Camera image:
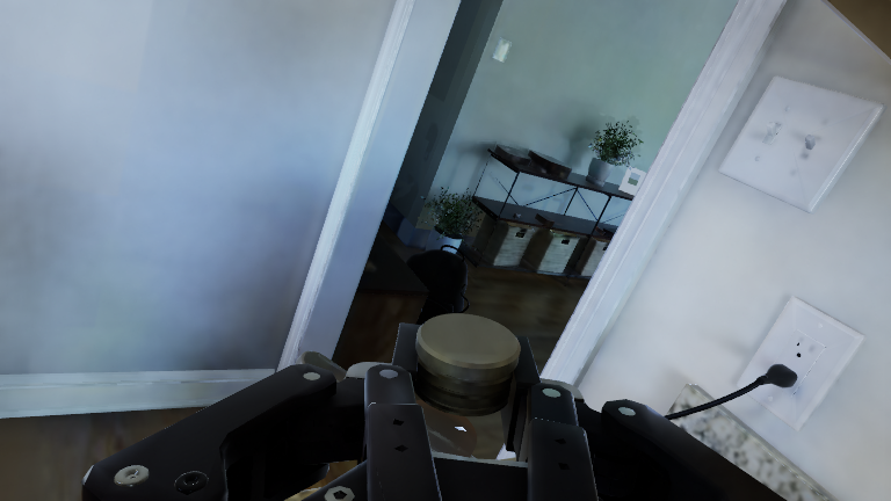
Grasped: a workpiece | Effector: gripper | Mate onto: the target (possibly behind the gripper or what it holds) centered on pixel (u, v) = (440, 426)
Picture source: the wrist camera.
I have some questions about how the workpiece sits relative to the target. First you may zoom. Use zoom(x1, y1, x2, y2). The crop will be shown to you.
zoom(320, 290, 520, 490)
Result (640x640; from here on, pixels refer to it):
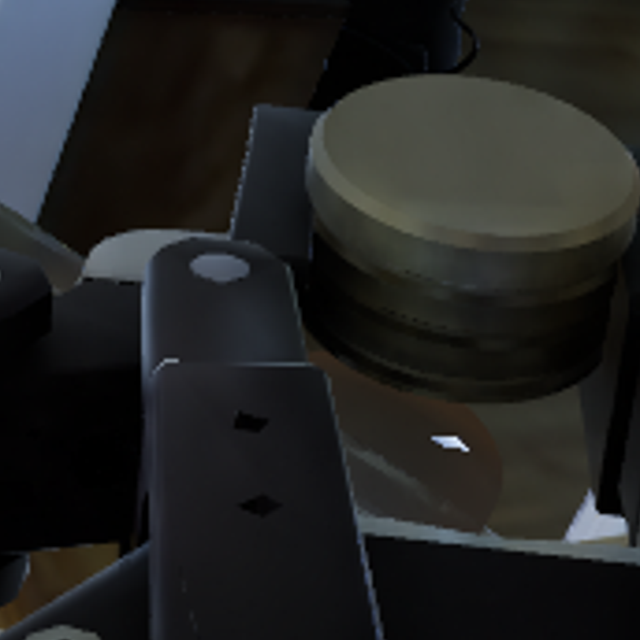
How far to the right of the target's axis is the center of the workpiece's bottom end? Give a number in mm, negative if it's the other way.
0
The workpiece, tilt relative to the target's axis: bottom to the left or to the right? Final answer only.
Right
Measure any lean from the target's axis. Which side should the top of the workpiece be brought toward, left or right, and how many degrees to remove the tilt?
Right, 13.4°
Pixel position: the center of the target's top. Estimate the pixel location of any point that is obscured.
[386, 435]
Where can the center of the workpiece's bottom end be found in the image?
[452, 302]
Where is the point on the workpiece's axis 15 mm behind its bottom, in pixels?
[475, 166]
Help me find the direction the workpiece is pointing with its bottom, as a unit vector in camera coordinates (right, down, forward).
[-0.13, 0.93, 0.35]
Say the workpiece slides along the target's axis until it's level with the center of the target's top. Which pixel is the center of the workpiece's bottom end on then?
[391, 433]
